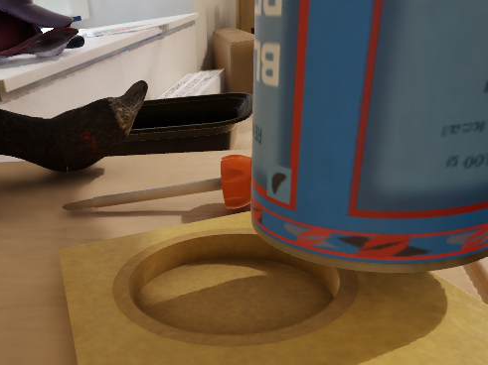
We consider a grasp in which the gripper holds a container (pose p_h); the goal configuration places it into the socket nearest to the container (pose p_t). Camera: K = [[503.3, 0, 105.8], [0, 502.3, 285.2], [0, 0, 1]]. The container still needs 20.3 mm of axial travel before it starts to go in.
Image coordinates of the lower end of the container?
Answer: (368, 218)
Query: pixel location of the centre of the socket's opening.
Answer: (228, 275)
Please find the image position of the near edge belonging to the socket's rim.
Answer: (213, 334)
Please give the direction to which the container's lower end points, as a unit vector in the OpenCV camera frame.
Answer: [0.13, 0.86, 0.50]
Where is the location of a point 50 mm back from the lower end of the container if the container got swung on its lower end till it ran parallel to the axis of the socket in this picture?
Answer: (387, 52)
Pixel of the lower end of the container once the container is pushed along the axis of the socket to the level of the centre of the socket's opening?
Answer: (361, 272)
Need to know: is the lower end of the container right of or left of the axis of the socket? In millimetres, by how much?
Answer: right, 44.6 mm
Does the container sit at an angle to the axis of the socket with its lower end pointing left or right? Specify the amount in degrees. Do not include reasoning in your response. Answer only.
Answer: left, 1°
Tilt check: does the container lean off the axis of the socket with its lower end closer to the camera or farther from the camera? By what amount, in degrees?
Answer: 0°
